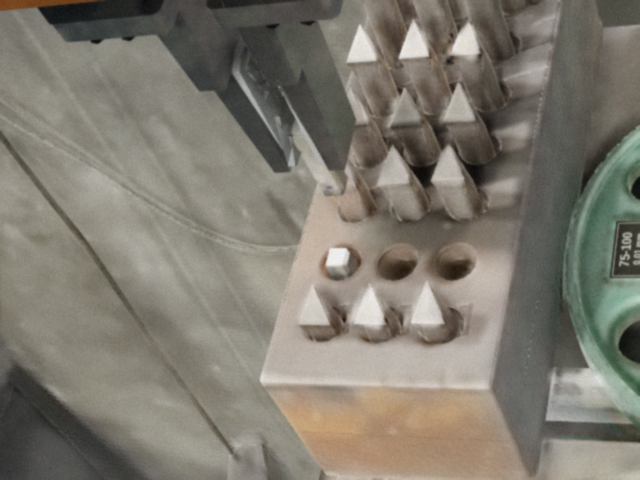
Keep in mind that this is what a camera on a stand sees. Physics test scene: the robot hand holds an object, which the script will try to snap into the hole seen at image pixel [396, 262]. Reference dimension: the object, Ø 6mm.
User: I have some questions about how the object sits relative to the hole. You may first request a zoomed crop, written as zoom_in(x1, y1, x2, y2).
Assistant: zoom_in(320, 130, 490, 300)
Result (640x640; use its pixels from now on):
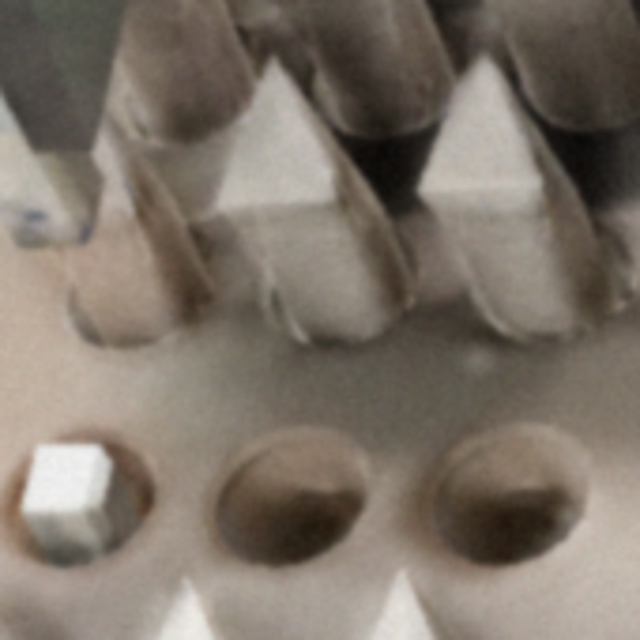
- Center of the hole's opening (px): (288, 497)
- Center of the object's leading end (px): (65, 212)
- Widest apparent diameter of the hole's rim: 161 px
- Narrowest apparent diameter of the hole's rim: 121 px
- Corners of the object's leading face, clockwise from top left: (34, 179), (112, 176), (98, 245), (19, 249)
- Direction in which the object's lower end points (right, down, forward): [0.33, 0.53, 0.78]
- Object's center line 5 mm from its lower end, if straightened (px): (43, 168)
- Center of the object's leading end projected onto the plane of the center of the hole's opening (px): (183, 449)
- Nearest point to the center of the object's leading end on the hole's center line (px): (175, 259)
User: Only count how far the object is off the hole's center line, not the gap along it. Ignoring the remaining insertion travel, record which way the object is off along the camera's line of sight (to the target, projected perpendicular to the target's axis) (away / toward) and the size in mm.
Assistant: Away, 8.8 mm
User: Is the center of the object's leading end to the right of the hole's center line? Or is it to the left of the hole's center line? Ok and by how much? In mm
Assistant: Left, 5.5 mm
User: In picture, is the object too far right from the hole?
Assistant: No
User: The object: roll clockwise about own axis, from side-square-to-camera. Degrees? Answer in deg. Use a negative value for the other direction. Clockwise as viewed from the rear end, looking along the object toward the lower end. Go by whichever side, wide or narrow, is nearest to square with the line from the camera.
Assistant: 34
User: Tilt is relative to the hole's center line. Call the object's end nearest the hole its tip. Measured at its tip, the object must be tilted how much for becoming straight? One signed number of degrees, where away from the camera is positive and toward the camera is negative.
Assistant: -4°
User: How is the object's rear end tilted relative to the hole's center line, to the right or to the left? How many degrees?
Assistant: Left, 2°
